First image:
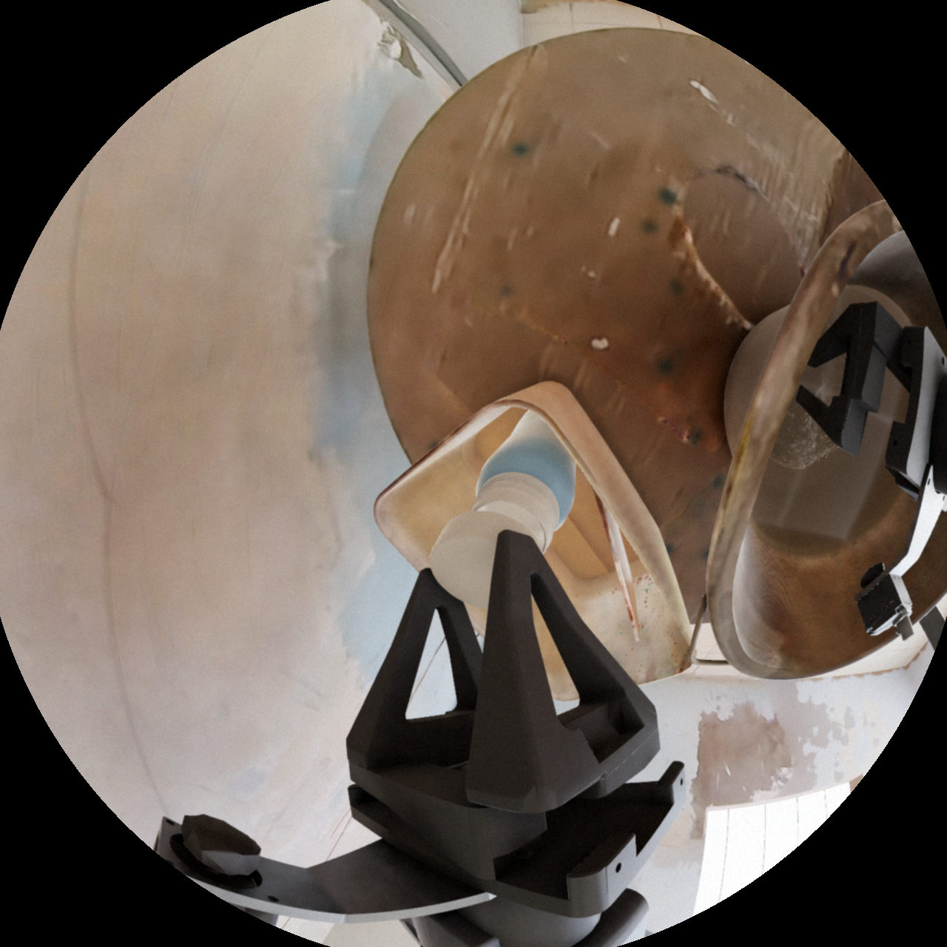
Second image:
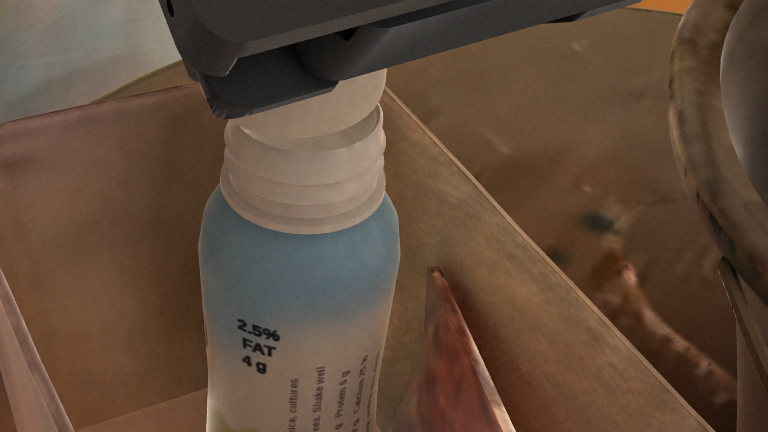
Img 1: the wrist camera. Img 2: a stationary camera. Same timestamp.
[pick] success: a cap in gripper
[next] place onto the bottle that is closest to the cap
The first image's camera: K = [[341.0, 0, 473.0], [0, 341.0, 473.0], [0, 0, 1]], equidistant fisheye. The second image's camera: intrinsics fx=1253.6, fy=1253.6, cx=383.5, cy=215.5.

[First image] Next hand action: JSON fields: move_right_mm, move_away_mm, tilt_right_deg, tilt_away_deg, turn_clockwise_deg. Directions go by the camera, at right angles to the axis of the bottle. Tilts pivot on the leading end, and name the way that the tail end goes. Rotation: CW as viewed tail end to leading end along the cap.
{"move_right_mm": 2.7, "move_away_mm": -2.6, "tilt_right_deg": -4, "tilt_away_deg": -6, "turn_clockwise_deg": 0}
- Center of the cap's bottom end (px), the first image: [491, 551]
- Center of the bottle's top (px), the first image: [505, 536]
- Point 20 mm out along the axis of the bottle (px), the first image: [491, 568]
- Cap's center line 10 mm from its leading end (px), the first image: [484, 570]
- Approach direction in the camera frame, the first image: [0.33, -0.42, 0.84]
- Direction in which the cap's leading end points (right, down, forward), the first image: [0.30, -0.53, 0.79]
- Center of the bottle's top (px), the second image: [306, 109]
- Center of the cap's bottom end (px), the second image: [292, 76]
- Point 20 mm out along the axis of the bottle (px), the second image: [310, 31]
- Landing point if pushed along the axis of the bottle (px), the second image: [290, 111]
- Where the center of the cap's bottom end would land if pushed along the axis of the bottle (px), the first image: [497, 538]

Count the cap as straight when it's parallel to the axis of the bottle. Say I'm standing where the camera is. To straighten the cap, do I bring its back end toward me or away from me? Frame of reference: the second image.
Away

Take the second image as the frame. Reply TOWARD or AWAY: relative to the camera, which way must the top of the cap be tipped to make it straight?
AWAY
